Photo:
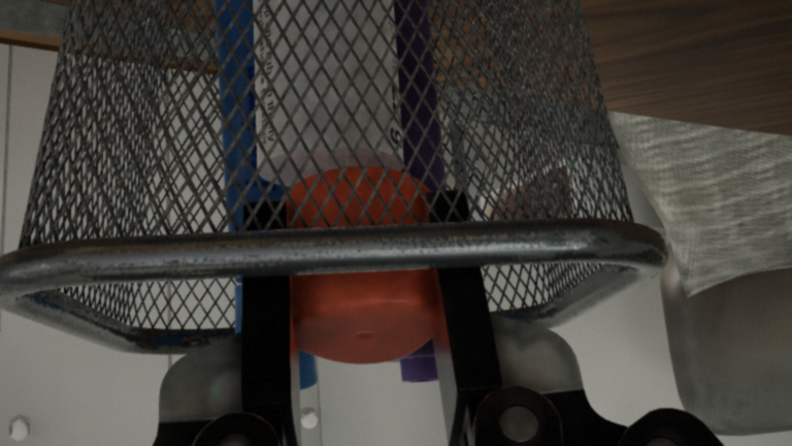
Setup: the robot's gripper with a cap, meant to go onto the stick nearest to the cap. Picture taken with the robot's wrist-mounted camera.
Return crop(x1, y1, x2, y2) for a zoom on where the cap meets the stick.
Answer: crop(240, 116, 570, 446)
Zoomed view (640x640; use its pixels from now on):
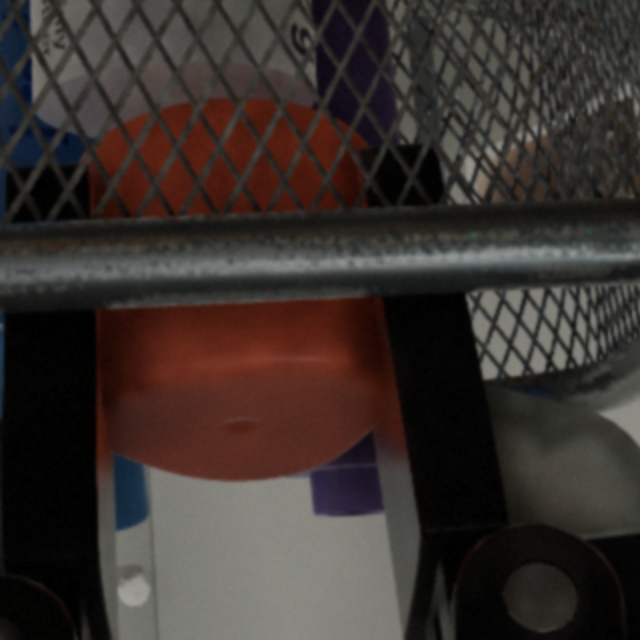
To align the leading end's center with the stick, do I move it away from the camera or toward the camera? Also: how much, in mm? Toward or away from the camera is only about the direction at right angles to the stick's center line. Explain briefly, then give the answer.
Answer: Leading end at [225, 180], stick at [176, 105]
Gap along the axis ≈ 7.4 mm
Pushed straight on, it lands at [221, 103]
Its miss has a component of 0.6 px toward the camera
Scale that way ≈ 3.06 px/mm
Offset = 0.6 / 3.06 = 0.2 mm
Answer: Away, 0.2 mm
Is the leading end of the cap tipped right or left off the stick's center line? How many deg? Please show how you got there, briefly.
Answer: Leading end at [225, 180]
20 mm back along its center line: [238, 379]
If it were straight, that would be at [236, 397]
The difference has a component of 1.9 px right
At about 11.4 px/mm, that's 1.9 / 11.4 = 0.2 mm
Its tail end leans asin(0.2 / 20) = 1° that way, so its leading end points left
Answer: Left, 1°
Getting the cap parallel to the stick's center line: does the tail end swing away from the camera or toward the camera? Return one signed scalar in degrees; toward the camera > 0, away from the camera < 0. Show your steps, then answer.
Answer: If it were straight, the cap would be seen about 76° from end-on
It's seen about 59° from end-on
Its tail end leans 76 - 59 = 17° toward the camera, so its leading end points away from the camera
Answer: -17
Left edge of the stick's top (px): [32, 112]
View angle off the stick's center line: 74°
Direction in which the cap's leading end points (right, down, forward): [-0.08, -0.87, 0.49]
